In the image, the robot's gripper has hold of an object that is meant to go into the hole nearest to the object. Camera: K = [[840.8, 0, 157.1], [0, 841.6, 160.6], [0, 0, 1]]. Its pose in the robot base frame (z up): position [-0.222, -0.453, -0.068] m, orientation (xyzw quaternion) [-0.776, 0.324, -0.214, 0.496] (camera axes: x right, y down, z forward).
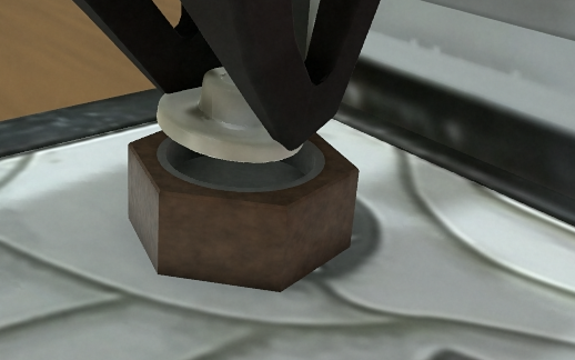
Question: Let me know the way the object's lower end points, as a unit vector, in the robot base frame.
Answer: [-0.06, 0.12, -0.99]
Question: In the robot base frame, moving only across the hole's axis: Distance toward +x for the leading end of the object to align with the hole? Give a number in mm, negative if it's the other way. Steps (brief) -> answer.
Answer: Move to the right ≈ 2.5 mm, along [0.62, -0.78, 0.00]
Move away from the viewer ≈ 3.8 mm, along [0.78, 0.62, 0.00]
x: 2.5 × 0.62 + 3.8 × 0.78 = 4.5 mm
=> 4.5
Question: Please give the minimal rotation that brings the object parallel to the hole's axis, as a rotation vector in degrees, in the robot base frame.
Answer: [-7, -4, 0]
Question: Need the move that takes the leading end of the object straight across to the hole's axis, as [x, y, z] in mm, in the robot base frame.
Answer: [4.5, 0.4, 0.0]
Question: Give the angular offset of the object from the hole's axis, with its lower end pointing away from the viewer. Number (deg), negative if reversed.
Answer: 2
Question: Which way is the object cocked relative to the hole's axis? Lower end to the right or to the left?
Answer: left
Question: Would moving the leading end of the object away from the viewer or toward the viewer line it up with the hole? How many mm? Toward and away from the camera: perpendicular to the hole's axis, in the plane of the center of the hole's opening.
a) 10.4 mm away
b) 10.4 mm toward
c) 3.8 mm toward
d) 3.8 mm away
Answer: d
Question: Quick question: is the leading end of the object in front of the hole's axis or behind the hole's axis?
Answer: in front
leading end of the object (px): (229, 130)
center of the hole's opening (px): (240, 154)
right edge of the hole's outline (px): (315, 158)
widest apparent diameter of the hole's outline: 150 px
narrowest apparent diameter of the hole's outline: 61 px
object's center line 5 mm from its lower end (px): (233, 108)
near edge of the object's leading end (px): (226, 163)
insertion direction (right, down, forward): [-0.01, 0.91, 0.42]
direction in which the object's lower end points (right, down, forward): [-0.14, 0.88, 0.45]
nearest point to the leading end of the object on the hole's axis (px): (241, 124)
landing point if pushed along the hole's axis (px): (227, 161)
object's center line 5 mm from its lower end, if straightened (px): (230, 107)
